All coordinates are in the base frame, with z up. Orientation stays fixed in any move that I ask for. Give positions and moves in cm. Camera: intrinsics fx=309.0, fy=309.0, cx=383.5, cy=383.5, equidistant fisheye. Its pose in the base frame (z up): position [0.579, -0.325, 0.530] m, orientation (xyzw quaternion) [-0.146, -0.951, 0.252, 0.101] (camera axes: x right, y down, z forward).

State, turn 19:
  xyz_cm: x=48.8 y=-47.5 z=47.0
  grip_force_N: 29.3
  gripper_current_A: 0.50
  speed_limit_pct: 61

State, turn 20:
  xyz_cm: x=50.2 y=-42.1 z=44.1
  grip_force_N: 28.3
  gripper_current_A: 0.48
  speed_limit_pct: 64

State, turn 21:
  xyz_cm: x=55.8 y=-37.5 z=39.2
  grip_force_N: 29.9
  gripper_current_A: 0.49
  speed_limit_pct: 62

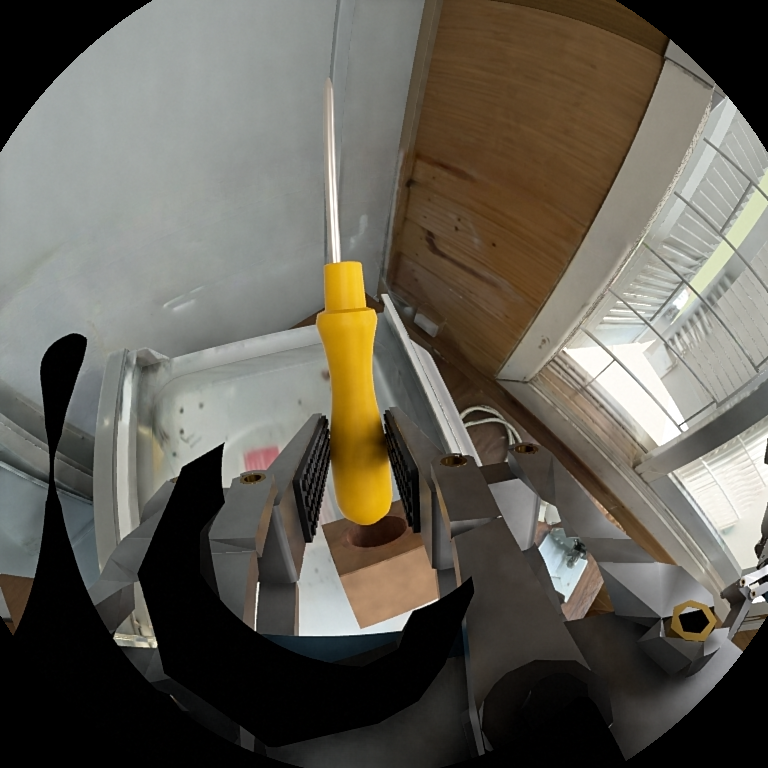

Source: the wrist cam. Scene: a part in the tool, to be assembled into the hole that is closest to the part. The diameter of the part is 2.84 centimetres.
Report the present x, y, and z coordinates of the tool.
x=55.8 y=-37.5 z=39.2
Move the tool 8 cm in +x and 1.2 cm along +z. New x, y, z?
x=63.8 y=-37.5 z=40.4
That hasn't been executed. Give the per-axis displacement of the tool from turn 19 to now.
x=7.0 y=10.0 z=-7.8
